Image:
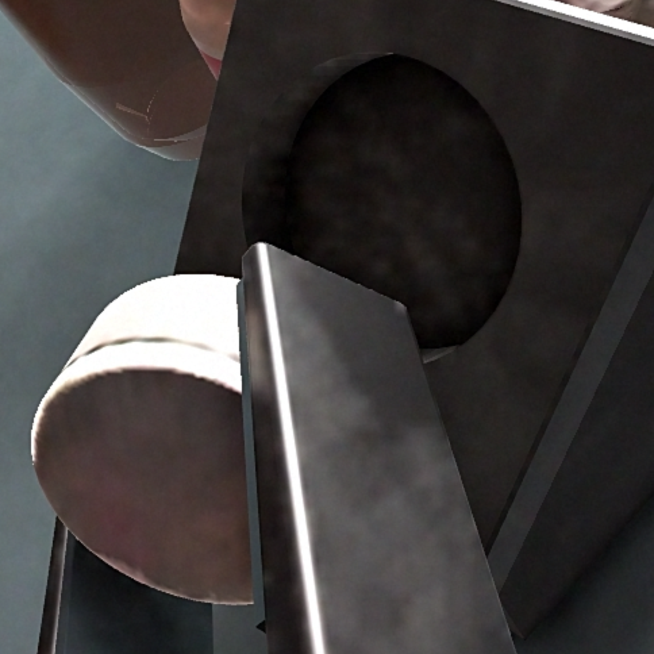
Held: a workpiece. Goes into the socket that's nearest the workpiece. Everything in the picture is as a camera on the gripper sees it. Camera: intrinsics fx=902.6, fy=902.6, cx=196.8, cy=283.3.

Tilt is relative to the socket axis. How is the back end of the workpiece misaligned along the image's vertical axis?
Tilted down

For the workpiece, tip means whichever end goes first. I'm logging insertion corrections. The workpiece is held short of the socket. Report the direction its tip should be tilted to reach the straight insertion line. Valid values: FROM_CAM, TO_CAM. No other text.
TO_CAM

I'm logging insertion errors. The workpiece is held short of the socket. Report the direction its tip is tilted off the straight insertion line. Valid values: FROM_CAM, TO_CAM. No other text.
FROM_CAM

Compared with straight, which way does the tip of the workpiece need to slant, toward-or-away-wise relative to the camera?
Toward the camera

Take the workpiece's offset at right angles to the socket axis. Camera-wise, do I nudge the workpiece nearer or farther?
nearer

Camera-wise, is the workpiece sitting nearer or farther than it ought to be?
farther

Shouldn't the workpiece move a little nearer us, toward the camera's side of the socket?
Yes

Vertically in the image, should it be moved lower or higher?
Higher

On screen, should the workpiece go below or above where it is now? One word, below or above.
above
